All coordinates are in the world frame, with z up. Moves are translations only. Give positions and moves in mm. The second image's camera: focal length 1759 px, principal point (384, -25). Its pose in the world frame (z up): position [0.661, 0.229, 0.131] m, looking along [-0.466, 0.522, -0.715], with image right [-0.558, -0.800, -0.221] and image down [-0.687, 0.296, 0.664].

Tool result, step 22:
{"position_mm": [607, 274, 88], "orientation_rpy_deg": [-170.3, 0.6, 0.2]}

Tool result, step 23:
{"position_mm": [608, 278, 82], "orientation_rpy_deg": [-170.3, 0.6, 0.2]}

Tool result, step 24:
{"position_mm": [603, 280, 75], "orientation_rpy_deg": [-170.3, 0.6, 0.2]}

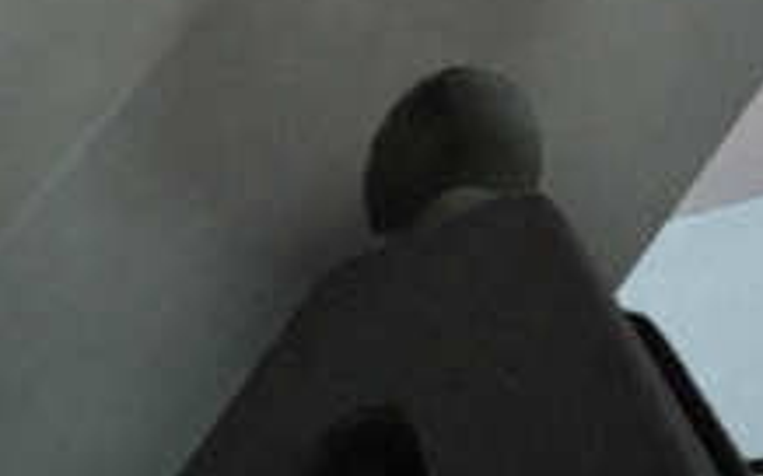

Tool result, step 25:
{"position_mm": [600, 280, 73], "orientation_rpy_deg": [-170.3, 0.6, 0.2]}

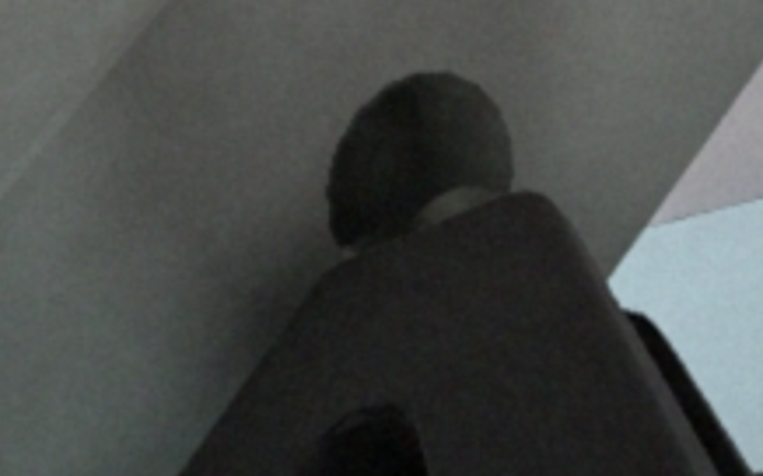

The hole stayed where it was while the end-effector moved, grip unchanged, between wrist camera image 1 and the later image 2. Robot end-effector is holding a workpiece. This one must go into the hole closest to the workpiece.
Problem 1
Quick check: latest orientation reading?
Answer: [-170.3, 0.6, 0.2]
